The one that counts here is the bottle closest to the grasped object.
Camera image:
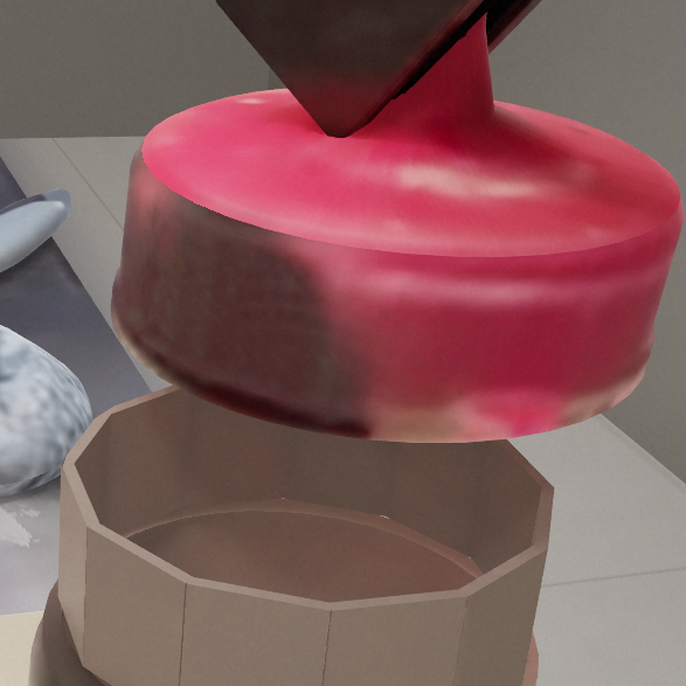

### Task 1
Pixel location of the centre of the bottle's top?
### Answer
(311,474)

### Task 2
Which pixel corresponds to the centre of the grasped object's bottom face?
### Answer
(377,318)

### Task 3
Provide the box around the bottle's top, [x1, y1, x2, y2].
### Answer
[65, 375, 552, 606]

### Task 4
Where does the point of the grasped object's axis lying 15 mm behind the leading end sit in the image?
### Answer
(391,193)

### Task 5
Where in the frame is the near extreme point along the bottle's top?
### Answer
(292,604)

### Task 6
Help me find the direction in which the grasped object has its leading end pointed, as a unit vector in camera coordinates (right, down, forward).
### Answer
[-0.06, 0.88, 0.47]

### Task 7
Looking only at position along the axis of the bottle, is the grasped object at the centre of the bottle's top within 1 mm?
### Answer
No

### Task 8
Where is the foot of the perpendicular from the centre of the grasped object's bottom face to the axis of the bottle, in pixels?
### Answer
(323,359)

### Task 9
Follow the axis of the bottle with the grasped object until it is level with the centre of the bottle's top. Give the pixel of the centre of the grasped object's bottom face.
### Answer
(364,428)

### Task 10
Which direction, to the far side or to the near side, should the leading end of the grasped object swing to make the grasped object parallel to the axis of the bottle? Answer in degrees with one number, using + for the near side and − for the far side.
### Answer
1

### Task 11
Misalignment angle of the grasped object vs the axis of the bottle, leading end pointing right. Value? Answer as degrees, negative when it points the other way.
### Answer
1

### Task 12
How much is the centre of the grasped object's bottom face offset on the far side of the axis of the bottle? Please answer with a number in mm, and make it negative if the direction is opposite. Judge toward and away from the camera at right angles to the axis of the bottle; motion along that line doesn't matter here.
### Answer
13.4

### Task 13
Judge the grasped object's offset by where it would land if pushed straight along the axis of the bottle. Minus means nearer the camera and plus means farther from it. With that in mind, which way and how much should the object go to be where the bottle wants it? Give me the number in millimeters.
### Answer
-13.4 mm

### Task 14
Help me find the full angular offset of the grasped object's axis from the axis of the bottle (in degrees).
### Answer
2
